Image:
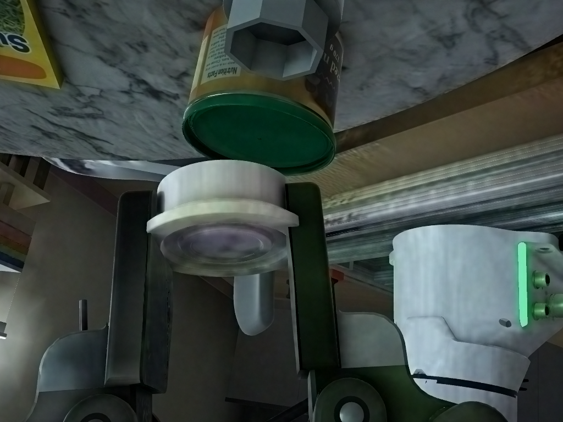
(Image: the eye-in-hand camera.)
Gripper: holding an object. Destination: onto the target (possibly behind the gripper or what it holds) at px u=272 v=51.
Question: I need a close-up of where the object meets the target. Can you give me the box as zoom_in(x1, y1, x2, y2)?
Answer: zoom_in(90, 0, 440, 350)
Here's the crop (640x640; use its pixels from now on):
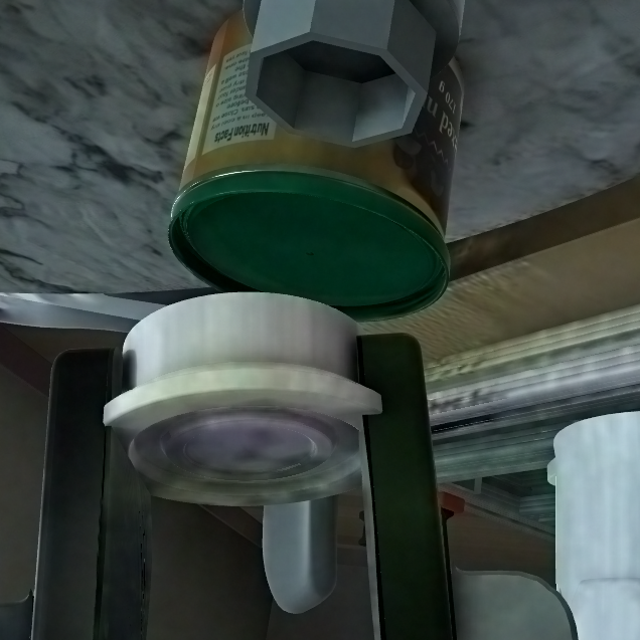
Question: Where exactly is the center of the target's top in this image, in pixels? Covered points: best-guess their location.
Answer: (333, 94)
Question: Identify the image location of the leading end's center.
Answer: (248, 351)
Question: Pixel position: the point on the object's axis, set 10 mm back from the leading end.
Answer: (249, 430)
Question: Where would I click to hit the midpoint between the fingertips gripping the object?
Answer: (249, 370)
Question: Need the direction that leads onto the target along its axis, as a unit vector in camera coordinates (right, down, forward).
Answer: [0.15, -0.93, 0.33]
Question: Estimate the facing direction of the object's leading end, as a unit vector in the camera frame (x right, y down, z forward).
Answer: [-0.06, -0.90, 0.44]
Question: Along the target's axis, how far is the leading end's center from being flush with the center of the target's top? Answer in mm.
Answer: 35.1 mm
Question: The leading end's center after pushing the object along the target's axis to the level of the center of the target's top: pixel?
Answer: (297, 98)
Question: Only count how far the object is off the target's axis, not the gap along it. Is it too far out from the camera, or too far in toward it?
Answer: Too far out from the camera, 2.4 mm.
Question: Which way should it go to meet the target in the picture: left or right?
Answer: Right
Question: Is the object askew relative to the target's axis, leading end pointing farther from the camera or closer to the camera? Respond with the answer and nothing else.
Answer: Farther
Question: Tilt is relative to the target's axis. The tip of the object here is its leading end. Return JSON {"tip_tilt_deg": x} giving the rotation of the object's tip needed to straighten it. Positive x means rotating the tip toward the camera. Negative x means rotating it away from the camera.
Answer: {"tip_tilt_deg": 7.9}
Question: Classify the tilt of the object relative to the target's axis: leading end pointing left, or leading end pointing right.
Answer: Left
